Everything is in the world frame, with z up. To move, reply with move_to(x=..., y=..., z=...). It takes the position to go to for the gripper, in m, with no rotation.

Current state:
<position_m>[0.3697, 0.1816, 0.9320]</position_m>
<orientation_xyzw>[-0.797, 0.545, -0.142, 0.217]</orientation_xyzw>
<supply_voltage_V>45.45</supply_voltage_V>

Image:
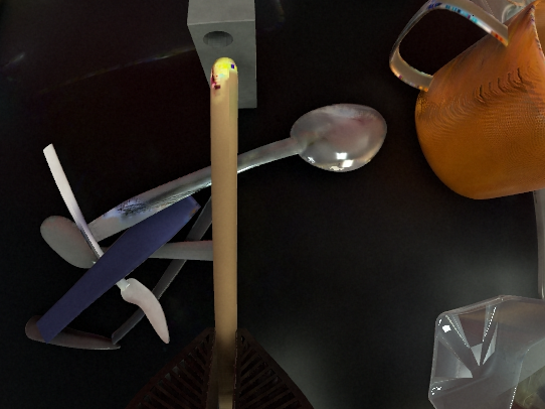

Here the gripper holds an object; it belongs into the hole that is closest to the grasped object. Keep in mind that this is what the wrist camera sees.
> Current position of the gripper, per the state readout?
[0.3697, 0.1816, 0.9320]
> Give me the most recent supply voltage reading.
45.45 V
